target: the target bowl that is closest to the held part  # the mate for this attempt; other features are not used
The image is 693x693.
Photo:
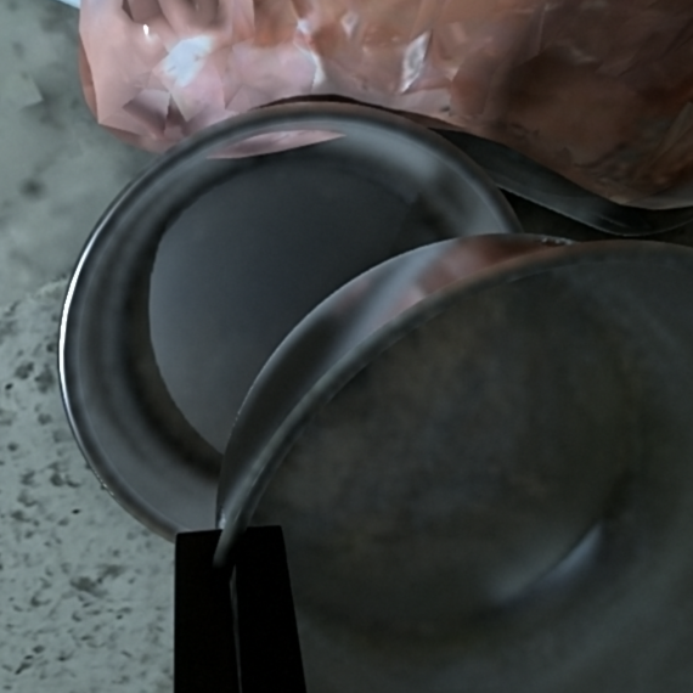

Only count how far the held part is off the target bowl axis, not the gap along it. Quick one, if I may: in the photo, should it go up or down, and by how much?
Up, 9 mm

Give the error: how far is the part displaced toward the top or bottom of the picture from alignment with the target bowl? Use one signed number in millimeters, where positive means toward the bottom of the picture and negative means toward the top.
+9 mm

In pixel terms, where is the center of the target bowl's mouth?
(319, 359)

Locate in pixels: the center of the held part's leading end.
(450, 457)

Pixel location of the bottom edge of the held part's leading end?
(439, 628)

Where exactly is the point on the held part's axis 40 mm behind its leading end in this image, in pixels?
(559, 586)

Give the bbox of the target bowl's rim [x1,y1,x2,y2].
[71, 117, 532, 561]

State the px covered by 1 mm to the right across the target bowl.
3.6

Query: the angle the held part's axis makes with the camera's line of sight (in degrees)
39 degrees

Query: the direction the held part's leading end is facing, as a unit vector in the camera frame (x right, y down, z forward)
[-0.22, -0.26, 0.94]

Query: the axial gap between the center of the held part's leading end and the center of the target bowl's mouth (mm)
41 mm

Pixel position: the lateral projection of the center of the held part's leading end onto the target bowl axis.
(363, 431)

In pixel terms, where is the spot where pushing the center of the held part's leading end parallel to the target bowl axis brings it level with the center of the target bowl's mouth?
(389, 382)
